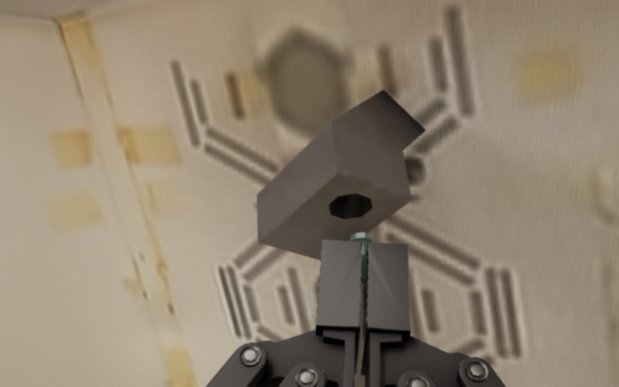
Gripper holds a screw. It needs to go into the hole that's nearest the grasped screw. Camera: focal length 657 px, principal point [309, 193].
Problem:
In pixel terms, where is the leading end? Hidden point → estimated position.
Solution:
[361, 235]

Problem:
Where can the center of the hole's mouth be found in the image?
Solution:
[350, 206]

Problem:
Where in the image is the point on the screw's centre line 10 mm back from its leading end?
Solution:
[363, 281]

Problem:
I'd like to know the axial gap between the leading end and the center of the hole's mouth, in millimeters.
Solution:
7.2

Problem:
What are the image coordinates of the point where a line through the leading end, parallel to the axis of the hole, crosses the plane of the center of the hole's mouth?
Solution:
[357, 206]

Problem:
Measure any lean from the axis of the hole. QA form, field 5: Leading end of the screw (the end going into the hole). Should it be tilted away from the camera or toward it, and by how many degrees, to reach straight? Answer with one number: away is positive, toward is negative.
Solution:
5°

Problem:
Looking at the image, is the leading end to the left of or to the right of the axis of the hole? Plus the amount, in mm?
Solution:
1.6 mm right

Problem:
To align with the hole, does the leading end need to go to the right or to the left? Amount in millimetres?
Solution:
1.6 mm left

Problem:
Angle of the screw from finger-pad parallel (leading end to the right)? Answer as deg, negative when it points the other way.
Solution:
-4
